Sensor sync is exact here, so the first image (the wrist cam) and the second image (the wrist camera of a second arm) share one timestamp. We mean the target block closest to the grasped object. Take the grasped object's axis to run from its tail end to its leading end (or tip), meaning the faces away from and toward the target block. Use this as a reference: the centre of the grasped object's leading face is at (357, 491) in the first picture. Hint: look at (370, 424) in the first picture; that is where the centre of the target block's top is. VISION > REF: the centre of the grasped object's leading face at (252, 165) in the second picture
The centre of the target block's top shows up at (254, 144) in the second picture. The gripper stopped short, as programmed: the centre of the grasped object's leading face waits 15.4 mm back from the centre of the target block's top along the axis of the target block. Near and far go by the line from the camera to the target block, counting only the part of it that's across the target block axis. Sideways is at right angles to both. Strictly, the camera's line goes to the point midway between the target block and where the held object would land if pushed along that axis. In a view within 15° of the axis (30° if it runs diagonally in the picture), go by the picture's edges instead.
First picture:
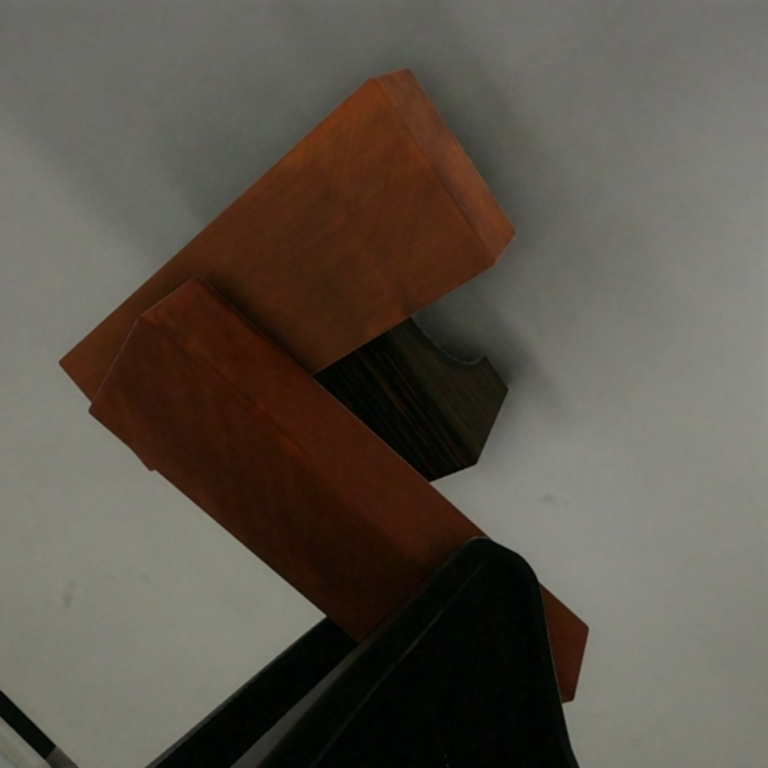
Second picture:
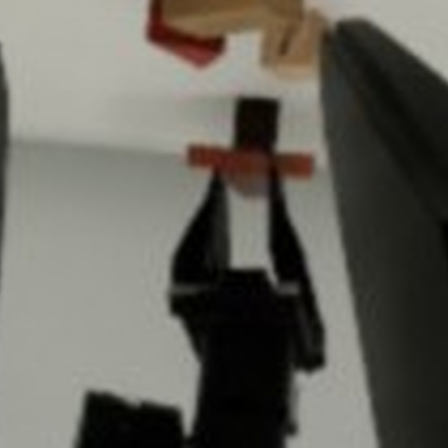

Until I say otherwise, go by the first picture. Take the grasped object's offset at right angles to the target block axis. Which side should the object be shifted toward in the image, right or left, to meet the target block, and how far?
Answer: Left, 4.9 mm

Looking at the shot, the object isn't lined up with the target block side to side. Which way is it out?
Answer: Right

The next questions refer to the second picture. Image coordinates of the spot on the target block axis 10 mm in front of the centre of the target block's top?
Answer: (253, 158)

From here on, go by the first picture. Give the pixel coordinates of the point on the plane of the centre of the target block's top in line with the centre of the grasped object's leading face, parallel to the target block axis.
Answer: (387, 443)

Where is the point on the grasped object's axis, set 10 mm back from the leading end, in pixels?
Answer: (331, 531)

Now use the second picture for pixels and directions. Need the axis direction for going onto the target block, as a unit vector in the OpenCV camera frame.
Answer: [0.10, -0.96, 0.28]

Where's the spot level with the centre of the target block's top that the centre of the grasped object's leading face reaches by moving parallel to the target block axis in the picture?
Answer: (253, 143)

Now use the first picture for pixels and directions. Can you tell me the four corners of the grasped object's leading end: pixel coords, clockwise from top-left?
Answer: (198, 271), (592, 626), (482, 664), (141, 366)

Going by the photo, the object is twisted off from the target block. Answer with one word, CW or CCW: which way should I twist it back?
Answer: CW

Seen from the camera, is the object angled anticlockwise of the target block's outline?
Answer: Yes

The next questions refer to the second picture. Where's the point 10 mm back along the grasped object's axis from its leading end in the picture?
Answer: (252, 180)

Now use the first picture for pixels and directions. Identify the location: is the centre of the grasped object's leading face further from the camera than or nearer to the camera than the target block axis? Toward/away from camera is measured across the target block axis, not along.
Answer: Further

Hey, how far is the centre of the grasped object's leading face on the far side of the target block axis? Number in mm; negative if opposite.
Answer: +1.6

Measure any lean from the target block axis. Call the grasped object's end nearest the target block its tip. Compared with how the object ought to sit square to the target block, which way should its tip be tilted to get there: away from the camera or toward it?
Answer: Away from the camera

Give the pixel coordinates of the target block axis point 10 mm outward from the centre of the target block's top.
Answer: (349, 453)

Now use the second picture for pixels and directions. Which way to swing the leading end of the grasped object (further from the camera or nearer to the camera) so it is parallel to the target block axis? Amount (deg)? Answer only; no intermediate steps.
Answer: 2° nearer

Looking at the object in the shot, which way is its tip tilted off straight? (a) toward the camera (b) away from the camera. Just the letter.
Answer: b
